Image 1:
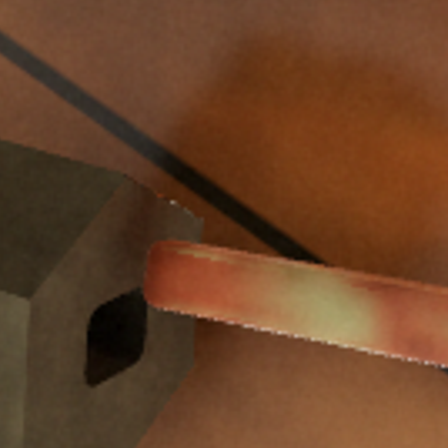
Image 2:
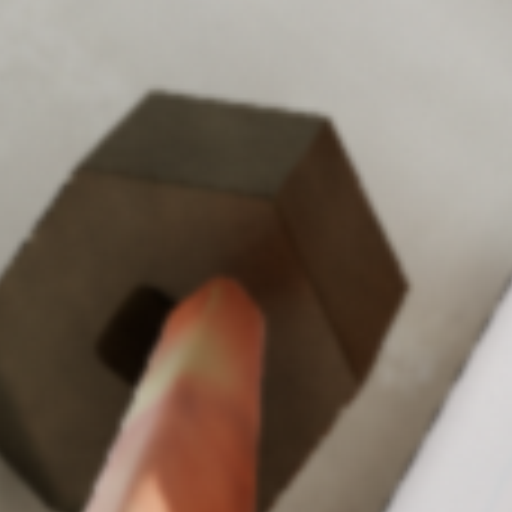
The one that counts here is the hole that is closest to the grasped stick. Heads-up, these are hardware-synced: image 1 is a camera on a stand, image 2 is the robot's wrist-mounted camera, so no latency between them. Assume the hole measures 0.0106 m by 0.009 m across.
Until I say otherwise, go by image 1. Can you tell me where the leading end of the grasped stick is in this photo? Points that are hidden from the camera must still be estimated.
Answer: (150, 270)
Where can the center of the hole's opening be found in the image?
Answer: (116, 336)
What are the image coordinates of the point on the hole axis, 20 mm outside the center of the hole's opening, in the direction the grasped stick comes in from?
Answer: (281, 389)
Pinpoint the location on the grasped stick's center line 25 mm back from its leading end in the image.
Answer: (378, 313)
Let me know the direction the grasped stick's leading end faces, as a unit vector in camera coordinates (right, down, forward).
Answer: [-0.94, -0.15, 0.32]
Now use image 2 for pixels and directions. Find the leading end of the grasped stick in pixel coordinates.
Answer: (219, 311)
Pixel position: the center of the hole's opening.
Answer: (162, 351)
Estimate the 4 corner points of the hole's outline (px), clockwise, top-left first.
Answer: (140, 275), (239, 351), (183, 428), (86, 351)
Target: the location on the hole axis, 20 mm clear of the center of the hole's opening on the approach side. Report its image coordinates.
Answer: (96, 446)
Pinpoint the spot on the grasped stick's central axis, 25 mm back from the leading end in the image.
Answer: (188, 451)
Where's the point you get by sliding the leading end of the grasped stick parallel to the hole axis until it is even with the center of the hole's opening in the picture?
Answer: (225, 302)
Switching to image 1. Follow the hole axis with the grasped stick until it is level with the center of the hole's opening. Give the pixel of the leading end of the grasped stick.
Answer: (131, 264)
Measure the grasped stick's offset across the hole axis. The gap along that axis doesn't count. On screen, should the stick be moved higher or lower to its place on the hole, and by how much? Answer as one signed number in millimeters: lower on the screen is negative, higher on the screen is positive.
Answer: -7.4 mm
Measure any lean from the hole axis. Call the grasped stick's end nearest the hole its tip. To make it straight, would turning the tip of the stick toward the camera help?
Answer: No
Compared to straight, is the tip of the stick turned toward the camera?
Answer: Yes
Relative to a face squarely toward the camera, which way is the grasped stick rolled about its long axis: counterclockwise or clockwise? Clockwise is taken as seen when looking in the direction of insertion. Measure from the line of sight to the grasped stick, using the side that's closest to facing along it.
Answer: Counterclockwise
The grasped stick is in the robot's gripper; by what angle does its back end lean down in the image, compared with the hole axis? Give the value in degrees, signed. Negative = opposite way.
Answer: -6
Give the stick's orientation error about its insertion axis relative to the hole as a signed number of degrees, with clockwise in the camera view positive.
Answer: 15°
